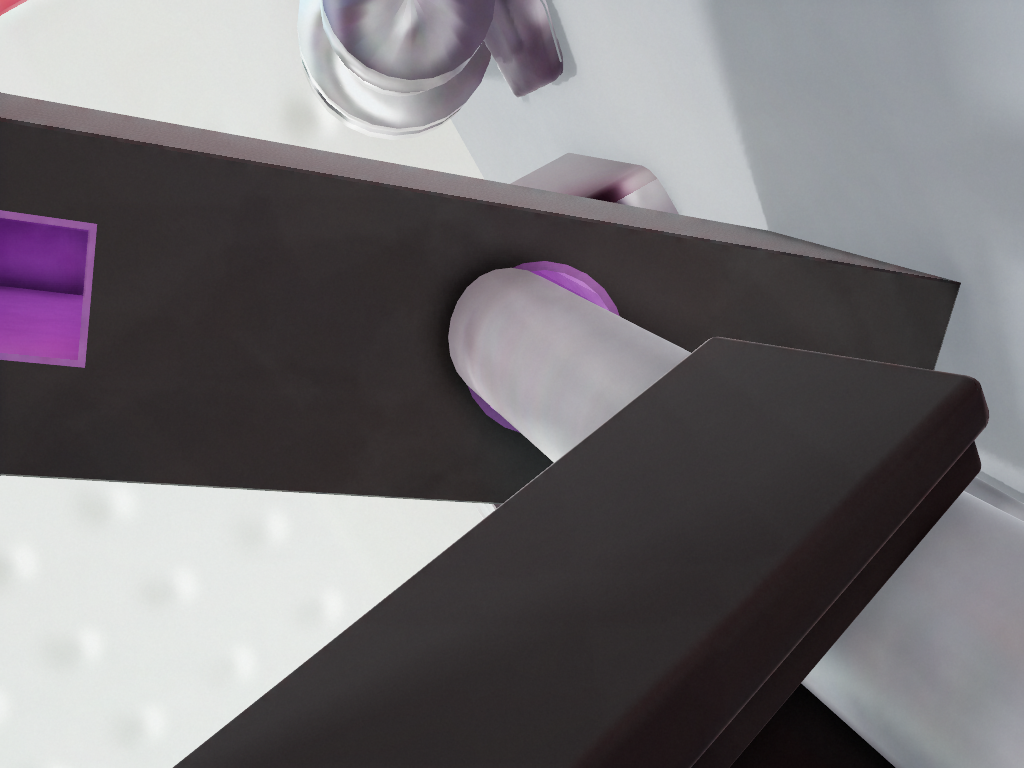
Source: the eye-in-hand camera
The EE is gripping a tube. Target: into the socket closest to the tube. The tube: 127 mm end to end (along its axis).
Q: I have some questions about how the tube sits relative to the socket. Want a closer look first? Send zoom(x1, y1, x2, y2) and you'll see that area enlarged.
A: zoom(320, 80, 700, 460)
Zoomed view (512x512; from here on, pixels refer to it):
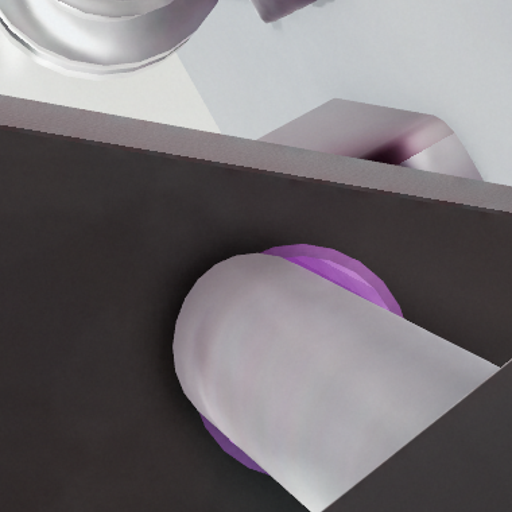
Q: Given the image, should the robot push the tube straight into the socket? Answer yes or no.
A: No. Tilt the tube's tail end 4 degrees to the left, pivoting on its leading end. Move the tube 7 mm to the right and 4 mm toward the bottom of the picture. Then slide it straight in.
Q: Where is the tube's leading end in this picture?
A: x=254, y=341
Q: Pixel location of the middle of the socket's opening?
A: x=304, y=365
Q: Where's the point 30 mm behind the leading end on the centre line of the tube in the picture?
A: x=377, y=425
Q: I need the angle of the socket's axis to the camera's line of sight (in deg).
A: 25 degrees
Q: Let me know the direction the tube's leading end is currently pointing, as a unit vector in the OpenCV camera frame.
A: [-0.37, -0.30, 0.88]
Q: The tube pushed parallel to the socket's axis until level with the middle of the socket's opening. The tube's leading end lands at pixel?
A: x=246, y=335
